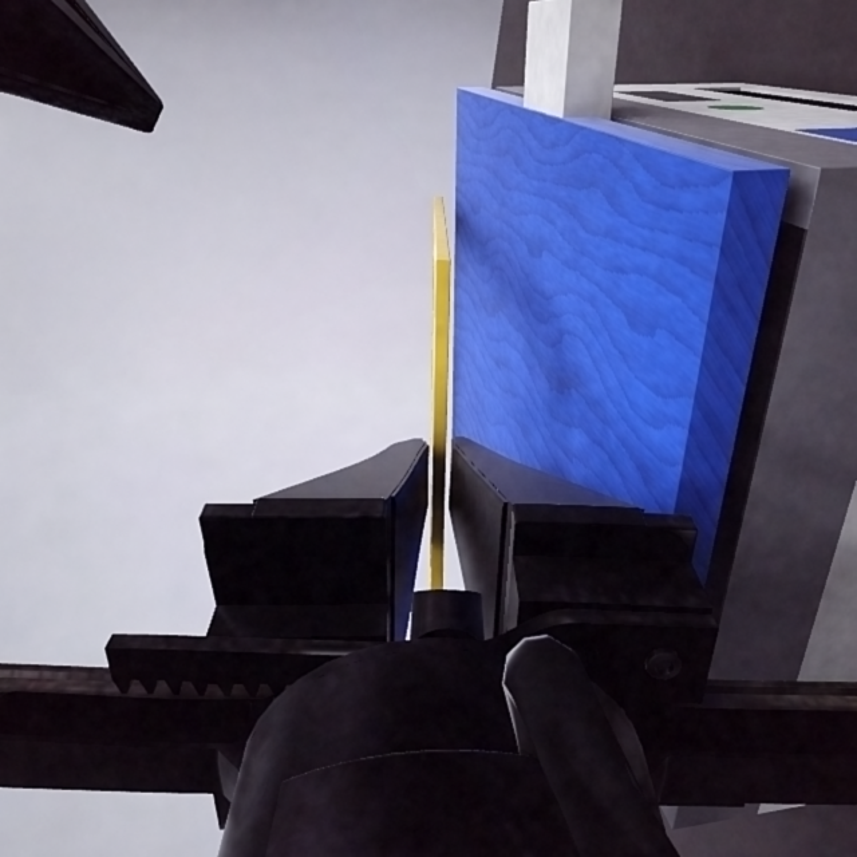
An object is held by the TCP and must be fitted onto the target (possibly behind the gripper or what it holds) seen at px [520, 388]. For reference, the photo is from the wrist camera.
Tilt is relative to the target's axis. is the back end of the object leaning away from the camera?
yes

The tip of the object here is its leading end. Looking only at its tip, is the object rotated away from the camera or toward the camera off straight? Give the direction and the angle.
Toward the camera, 9.8°

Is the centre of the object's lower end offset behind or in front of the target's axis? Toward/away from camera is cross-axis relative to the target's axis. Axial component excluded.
behind

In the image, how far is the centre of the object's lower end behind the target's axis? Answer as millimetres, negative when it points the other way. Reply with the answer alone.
29

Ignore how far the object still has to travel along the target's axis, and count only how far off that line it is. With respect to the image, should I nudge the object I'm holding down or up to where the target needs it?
down

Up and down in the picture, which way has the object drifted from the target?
Up

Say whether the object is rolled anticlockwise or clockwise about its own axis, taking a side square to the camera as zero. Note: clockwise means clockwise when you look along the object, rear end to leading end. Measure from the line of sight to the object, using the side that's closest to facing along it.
clockwise

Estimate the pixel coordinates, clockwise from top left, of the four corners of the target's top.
(456, 86), (734, 168), (617, 840), (451, 460)

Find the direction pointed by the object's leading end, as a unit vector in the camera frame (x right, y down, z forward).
[1.00, 0.01, 0.00]

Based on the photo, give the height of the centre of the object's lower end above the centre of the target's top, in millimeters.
18 mm

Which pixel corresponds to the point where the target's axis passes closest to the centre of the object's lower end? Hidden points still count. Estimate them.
(461, 393)

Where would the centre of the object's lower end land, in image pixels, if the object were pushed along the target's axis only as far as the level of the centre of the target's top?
(494, 382)
